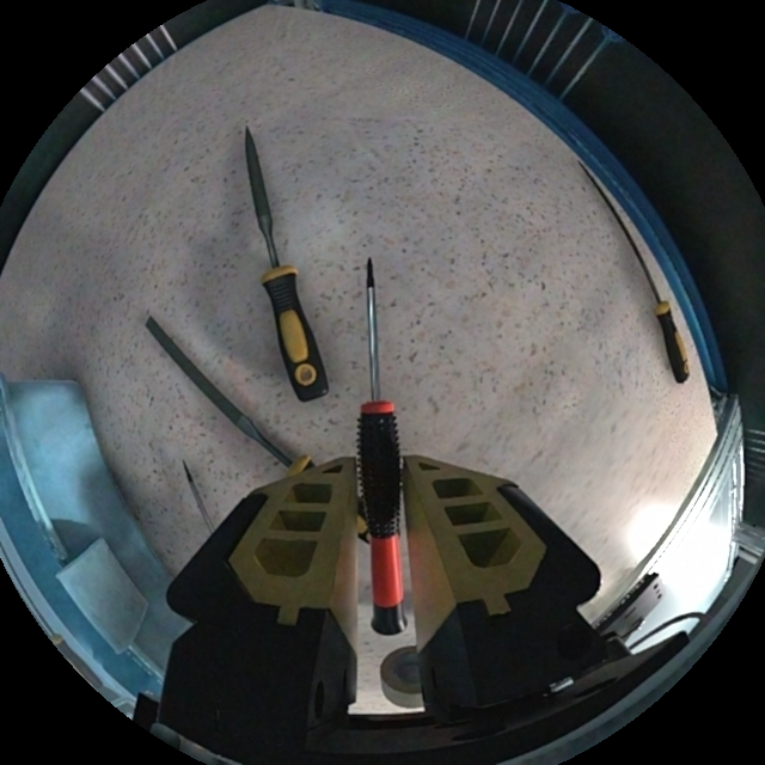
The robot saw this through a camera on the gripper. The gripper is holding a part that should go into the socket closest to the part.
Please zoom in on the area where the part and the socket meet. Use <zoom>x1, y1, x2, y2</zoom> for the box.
<zoom>250, 490, 500, 740</zoom>
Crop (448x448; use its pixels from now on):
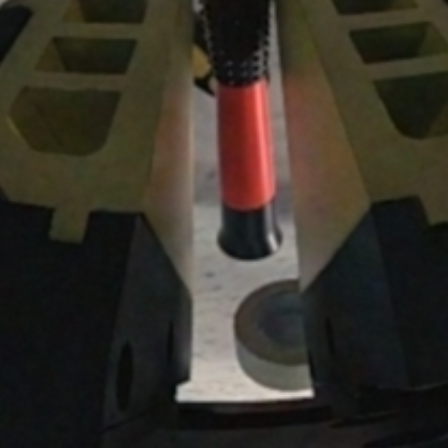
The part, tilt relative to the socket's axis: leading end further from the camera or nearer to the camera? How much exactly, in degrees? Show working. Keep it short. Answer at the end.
Leading end at (250, 242)
50 mm back along its center line: (239, 69)
If it were straight, that would be at (241, 79)
The difference has a component of 10.5 px further from the camera
At about 2.72 px/mm, that's 10.5 / 2.72 = 3.9 mm
Its back end leans asin(3.9 / 50) = 4° that way, so its leading end points nearer to the camera
Answer: nearer, 4°
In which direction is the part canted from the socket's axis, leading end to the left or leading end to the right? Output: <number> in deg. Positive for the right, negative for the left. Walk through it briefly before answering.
Leading end at (250, 242)
50 mm back along its center line: (239, 69)
If it were straight, that would be at (241, 79)
The difference has a component of 2.7 px to the left
At about 5.24 px/mm, that's 2.7 / 5.24 = 0.5 mm
Its back end leans asin(0.5 / 50) = 1° that way, so its leading end points to the right
Answer: +1
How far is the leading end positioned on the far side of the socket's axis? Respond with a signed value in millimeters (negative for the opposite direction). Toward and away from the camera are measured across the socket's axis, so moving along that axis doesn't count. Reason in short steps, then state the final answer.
Leading end at (250, 242), socket at (293, 320)
Gap along the axis ≈ 32.5 mm
Pushed straight in, it lands at (253, 307)
Its miss has a component of 13.3 px further from the camera
Scale that way ≈ 2.77 px/mm
Offset = 13.3 / 2.77 = 4.8 mm
Answer: +4.8
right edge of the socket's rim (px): (330, 317)
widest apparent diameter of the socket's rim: 74 px
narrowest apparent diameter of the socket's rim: 54 px
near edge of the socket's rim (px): (294, 348)
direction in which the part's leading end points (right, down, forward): [0.05, 1.00, -0.02]
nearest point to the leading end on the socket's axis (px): (295, 255)
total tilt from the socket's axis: 4°
